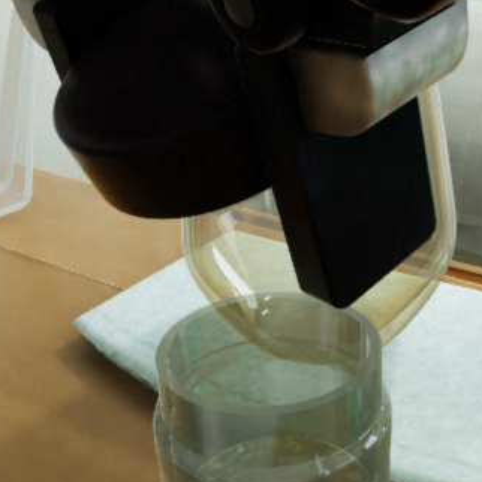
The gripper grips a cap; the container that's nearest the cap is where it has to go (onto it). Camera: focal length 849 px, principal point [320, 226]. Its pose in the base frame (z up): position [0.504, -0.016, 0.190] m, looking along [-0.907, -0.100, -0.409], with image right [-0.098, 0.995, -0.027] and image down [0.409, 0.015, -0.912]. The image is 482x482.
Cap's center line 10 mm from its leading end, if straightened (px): [224, 42]
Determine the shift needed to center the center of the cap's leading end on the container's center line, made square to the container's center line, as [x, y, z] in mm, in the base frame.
[-3.8, 3.1, 0.0]
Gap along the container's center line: 43 mm
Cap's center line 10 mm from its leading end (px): [198, 55]
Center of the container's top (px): [269, 346]
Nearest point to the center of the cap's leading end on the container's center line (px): [254, 103]
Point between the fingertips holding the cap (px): [263, 227]
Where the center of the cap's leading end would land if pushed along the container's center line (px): [247, 357]
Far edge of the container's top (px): [264, 292]
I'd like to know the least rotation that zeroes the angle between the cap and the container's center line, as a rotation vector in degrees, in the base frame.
[-18, -20, 0]
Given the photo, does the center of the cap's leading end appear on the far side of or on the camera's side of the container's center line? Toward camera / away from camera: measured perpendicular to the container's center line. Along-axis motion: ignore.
Camera's side
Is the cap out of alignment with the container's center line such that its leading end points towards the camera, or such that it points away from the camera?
Away
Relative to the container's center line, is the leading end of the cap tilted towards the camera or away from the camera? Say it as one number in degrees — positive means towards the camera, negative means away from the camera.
-17
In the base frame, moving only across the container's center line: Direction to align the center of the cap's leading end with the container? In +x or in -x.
-x
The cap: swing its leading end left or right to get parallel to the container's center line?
Left
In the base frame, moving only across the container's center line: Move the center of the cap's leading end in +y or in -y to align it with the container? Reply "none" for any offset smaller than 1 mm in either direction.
+y
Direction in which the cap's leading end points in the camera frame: [0.36, 0.68, 0.64]
